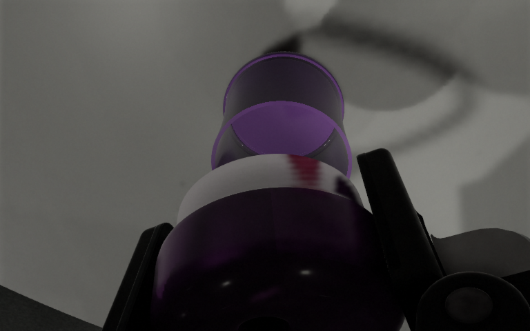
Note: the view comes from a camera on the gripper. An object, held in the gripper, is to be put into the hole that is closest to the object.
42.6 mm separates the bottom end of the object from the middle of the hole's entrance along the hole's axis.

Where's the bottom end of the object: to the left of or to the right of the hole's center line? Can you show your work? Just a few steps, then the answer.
Leading end at x=270, y=223, hole at x=281, y=166
Gap along the axis ≈ 42.6 mm
Pushed straight in, it lands at x=276, y=133
Its miss has a component of 6.2 px left
Scale that way ≈ 3.3 px/mm
Offset = 6.2 / 3.3 = 1.9 mm
So: left

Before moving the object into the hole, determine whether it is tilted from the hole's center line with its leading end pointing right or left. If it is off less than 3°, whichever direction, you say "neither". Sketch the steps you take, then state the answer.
Leading end at x=270, y=223
20 mm back along its center line: x=278, y=306
If it were straight, that would be at x=266, y=294
The difference has a component of 12.8 px right
At about 5.53 px/mm, that's 12.8 / 5.53 = 2.3 mm
Its rear end leans asin(2.3 / 20) = 7° that way, so its leading end points left
So: left

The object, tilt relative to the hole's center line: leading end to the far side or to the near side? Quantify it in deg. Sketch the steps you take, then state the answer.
Leading end at x=270, y=223
20 mm back along its center line: x=278, y=306
If it were straight, that would be at x=266, y=294
The difference has a component of 14.1 px to the far side
At about 3.87 px/mm, that's 14.1 / 3.87 = 3.6 mm
Its rear end leans asin(3.6 / 20) = 10° that way, so its leading end points to the near side
So: 10° to the near side

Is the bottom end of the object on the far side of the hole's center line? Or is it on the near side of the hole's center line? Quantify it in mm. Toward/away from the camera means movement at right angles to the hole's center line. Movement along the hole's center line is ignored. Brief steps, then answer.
Leading end at x=270, y=223, hole at x=281, y=166
Gap along the axis ≈ 42.6 mm
Pushed straight in, it lands at x=276, y=133
Its miss has a component of 31.9 px to the near side
Scale that way ≈ 2.88 px/mm
Offset = 31.9 / 2.88 = 11.1 mm
So: 11.1 mm to the near side
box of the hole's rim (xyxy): [215, 104, 348, 218]
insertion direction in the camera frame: [0.05, -0.52, 0.85]
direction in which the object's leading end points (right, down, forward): [-0.06, -0.67, 0.74]
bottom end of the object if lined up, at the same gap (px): x=277, y=262
